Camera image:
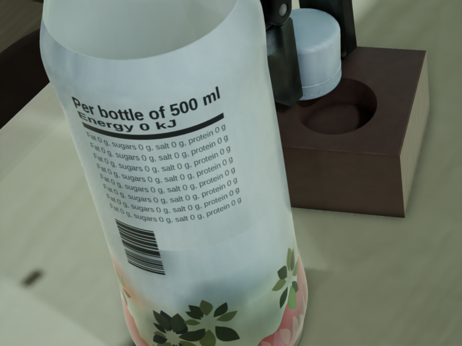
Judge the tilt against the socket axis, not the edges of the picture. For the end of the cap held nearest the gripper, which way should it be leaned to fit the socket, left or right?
left
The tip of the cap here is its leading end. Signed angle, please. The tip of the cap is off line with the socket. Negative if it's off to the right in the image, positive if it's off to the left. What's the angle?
4°
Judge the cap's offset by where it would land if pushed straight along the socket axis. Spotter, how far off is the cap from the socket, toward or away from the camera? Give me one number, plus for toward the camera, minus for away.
-18.2 mm
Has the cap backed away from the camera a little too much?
Yes
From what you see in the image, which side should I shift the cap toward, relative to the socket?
The right
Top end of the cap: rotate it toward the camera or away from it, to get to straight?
Toward
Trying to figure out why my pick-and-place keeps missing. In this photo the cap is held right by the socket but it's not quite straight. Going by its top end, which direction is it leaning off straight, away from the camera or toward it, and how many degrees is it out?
Away from the camera, 3°
